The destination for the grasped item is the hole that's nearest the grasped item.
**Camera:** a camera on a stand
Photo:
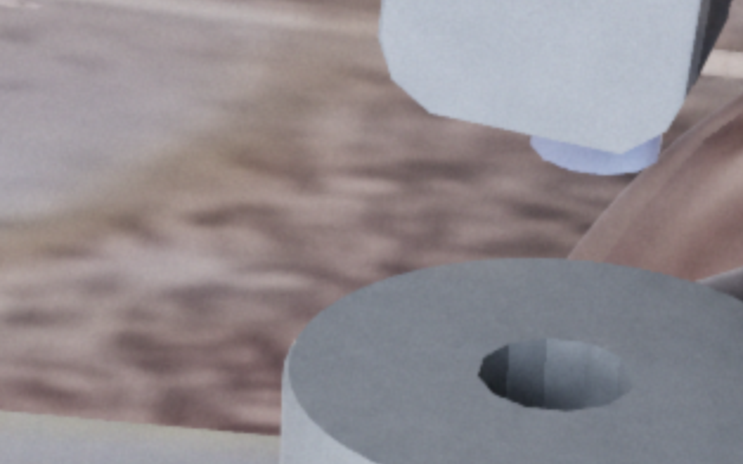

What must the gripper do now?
Move the grasped item 1.6 mm left and 0.7 mm closer to the camera. Then guide it straight in.
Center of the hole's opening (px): (556, 374)
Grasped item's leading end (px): (595, 146)
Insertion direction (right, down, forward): [-0.07, 0.89, 0.45]
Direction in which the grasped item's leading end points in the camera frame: [-0.10, 0.88, 0.46]
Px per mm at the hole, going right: 16.0
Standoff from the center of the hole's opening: 15.4 mm
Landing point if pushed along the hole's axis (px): (582, 370)
